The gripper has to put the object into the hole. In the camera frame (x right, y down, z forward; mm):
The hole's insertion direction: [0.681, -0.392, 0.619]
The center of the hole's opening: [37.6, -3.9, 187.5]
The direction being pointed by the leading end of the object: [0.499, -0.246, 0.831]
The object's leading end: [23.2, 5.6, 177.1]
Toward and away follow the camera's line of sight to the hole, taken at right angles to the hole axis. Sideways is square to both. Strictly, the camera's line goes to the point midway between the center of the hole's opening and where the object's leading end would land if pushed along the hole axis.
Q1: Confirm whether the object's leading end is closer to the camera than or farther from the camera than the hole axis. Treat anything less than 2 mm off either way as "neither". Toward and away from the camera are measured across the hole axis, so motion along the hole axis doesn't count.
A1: farther
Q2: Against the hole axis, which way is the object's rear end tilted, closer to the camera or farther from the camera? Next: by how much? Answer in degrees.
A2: closer, 18°
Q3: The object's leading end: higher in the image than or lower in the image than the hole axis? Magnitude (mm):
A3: lower, 0.7 mm
